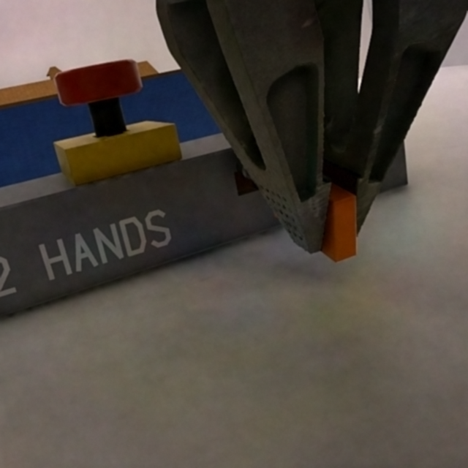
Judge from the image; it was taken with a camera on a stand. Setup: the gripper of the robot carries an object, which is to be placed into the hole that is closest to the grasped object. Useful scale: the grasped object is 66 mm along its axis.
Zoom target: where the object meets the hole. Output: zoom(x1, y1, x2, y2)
zoom(170, 120, 280, 230)
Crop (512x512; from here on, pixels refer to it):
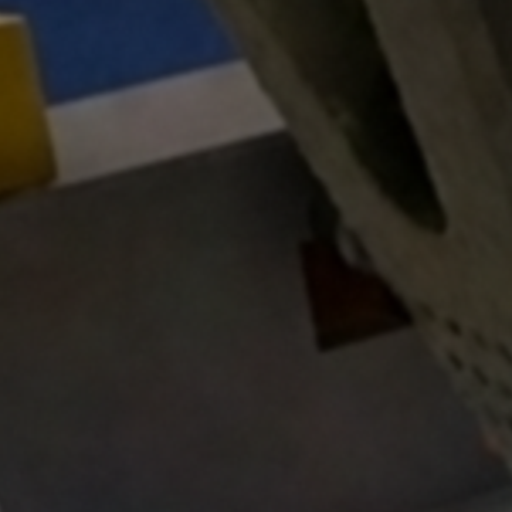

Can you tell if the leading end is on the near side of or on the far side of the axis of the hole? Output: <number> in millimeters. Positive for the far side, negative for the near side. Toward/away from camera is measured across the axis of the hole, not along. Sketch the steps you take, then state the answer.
Leading end at (349, 203), hole at (358, 284)
Gap along the axis ≈ 1.0 mm
Pushed straight in, it lands at (344, 202)
Its miss has a component of 36.5 px to the near side
Scale that way ≈ 10.9 px/mm
Offset = 36.5 / 10.9 = 3.3 mm
Answer: -3.3

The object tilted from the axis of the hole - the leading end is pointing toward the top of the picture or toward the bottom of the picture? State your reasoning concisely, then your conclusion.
Leading end at (349, 203)
10 mm back along its center line: (403, 239)
If it were straight, that would be at (402, 217)
The difference has a component of 21.2 px toward the bottom of the picture
At about 12.86 px/mm, that's 21.2 / 12.86 = 1.6 mm
Its tail end leans asin(1.6 / 10) = 9° that way, so its leading end points toward the top of the picture
Answer: Up

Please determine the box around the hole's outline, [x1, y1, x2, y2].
[297, 215, 418, 353]

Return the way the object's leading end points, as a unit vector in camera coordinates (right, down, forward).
[-0.41, -0.39, 0.82]

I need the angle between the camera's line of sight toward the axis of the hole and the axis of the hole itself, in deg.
26 degrees

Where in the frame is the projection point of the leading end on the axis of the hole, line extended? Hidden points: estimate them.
(363, 286)
